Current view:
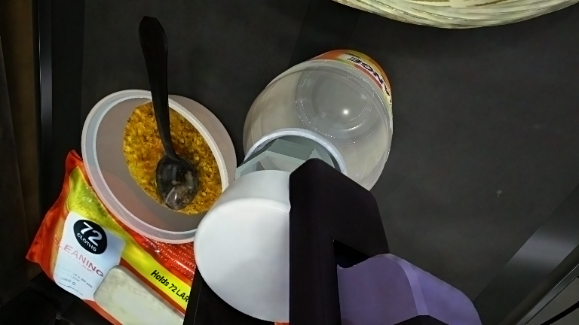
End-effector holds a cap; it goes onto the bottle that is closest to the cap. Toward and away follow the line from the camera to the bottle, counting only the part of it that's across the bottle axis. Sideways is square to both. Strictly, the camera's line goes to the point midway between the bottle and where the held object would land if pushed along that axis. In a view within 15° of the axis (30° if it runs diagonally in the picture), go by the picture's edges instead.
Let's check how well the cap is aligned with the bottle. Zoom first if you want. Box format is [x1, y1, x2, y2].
[190, 95, 420, 325]
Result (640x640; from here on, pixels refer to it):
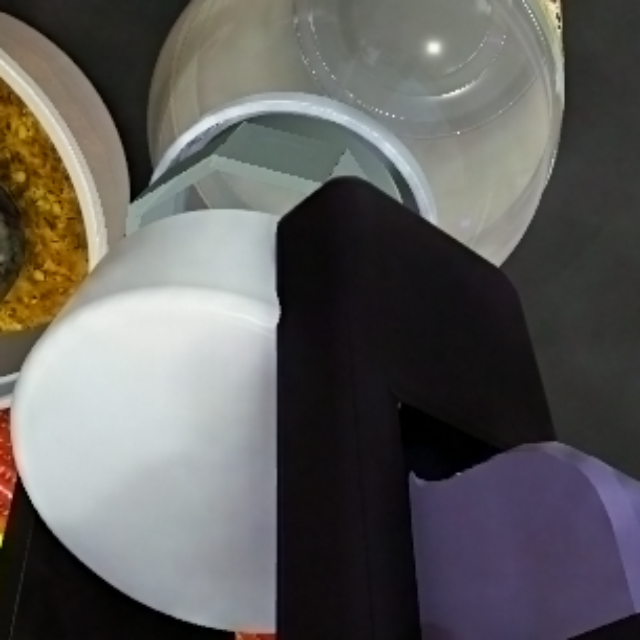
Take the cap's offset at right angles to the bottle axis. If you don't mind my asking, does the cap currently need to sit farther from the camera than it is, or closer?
closer
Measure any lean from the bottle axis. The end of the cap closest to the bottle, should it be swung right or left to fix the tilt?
It should be swung right.
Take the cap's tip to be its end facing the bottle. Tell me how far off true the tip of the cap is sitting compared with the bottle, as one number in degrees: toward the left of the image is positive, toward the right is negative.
3°
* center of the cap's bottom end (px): (249, 376)
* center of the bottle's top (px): (245, 291)
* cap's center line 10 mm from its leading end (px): (217, 448)
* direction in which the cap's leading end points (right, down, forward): [0.23, -0.41, 0.88]
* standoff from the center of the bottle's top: 9 mm
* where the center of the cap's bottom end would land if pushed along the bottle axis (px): (277, 324)
